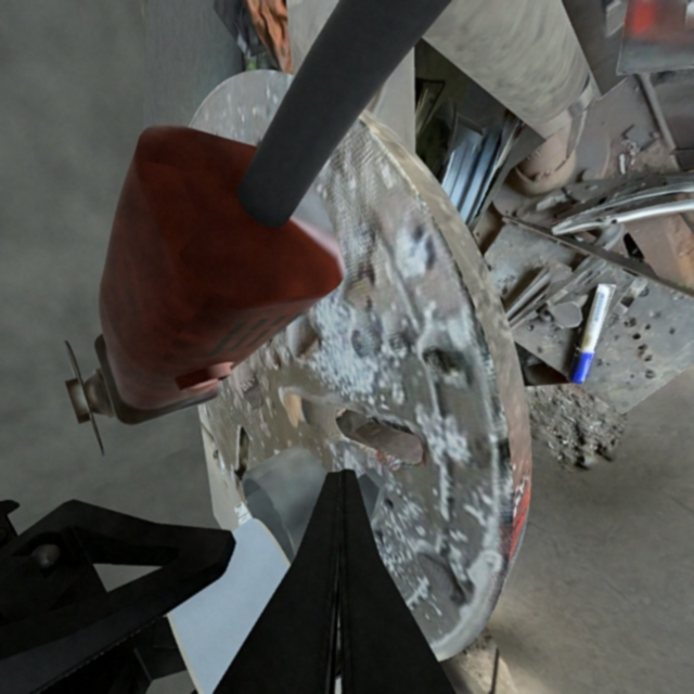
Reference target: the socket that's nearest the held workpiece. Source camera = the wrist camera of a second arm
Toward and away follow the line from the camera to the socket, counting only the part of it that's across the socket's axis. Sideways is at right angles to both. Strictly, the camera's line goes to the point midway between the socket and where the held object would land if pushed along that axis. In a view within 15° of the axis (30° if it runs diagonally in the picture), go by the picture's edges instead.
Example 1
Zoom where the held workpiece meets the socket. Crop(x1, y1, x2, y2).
crop(130, 424, 400, 694)
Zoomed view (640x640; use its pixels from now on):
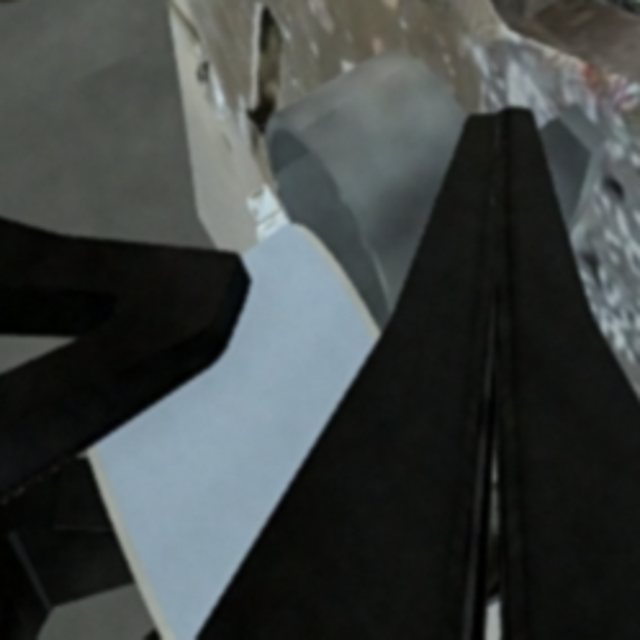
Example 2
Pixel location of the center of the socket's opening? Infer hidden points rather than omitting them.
[321, 231]
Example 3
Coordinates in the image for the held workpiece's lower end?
[348, 319]
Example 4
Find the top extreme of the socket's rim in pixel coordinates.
[272, 133]
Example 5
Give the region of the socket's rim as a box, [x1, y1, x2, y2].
[270, 128, 383, 340]
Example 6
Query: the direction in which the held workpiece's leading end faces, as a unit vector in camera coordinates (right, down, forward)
[0.70, -0.32, 0.64]
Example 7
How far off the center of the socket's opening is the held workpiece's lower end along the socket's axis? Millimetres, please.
1.6 mm
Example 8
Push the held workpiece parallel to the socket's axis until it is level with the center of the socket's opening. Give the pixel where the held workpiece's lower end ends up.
[357, 311]
